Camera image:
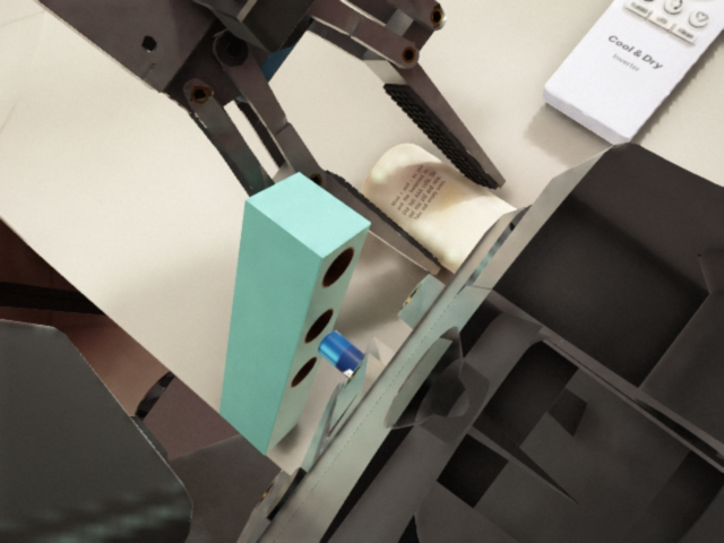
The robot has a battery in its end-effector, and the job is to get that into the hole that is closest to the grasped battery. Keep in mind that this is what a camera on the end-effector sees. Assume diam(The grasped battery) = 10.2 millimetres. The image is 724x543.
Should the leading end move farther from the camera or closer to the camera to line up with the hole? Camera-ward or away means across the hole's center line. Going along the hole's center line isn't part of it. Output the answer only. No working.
farther
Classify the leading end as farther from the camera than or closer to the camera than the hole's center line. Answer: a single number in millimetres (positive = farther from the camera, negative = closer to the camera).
-7.1
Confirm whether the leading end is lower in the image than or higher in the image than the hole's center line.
lower
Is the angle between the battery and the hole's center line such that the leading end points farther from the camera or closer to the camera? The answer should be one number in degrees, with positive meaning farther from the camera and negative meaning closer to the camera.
5
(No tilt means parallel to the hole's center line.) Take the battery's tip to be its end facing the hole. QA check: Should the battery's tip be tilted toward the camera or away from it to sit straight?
The tip should be tilted 5° toward the camera.
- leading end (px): (326, 340)
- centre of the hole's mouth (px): (319, 326)
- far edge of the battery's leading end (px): (329, 343)
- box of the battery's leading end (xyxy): [316, 329, 336, 352]
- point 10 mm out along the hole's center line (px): (339, 342)
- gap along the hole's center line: 7.7 mm
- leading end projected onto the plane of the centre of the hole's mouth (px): (310, 328)
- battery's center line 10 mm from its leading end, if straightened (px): (347, 357)
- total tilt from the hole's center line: 5°
